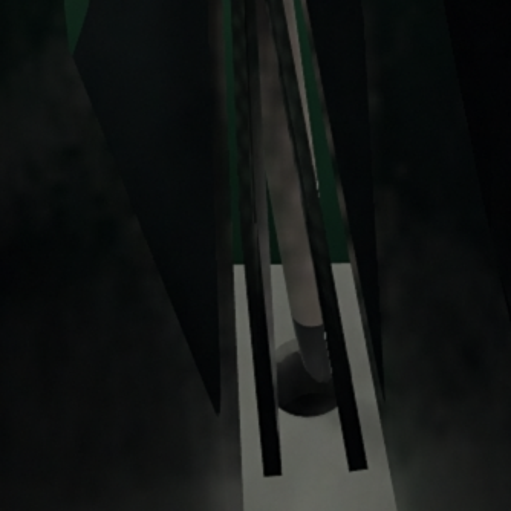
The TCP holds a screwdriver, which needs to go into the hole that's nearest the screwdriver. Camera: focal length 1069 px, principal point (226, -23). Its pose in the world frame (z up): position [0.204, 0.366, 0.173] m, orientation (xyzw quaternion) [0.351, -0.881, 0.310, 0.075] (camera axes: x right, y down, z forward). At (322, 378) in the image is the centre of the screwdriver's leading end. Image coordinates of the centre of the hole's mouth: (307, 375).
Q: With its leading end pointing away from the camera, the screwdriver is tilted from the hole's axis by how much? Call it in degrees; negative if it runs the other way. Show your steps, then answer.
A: Leading end at (322, 378)
30 mm back along its center line: (297, 209)
If it were straight, that would be at (301, 212)
The difference has a component of 3.8 px away from the camera
At about 7.94 px/mm, that's 3.8 / 7.94 = 0.5 mm
Its back end leans asin(0.5 / 30) = 1° that way, so its leading end points toward the camera
Final answer: -1
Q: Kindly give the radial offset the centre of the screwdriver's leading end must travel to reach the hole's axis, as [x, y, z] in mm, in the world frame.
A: [2.9, -1.5, -1.9]
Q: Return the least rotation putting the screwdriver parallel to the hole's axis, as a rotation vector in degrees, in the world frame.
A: [0, -1, 0]
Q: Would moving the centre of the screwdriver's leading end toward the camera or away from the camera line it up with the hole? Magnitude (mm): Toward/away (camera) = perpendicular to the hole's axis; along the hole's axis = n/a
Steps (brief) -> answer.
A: Leading end at (322, 378), hole at (307, 375)
Gap along the axis ≈ 4.4 mm
Pushed straight in, it lands at (325, 399)
Its miss has a component of 25.6 px toward the camera
Scale that way ≈ 7.65 px/mm
Offset = 25.6 / 7.65 = 3.3 mm
Final answer: Away, 3.3 mm
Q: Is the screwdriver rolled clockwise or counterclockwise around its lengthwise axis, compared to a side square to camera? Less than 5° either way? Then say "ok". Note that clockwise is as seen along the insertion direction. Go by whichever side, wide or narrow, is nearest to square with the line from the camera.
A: Clockwise
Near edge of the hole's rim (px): (313, 417)
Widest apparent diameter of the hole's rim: 88 px
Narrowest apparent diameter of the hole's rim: 80 px
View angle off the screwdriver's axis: 32°
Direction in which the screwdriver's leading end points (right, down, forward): [0.14, 0.79, 0.60]
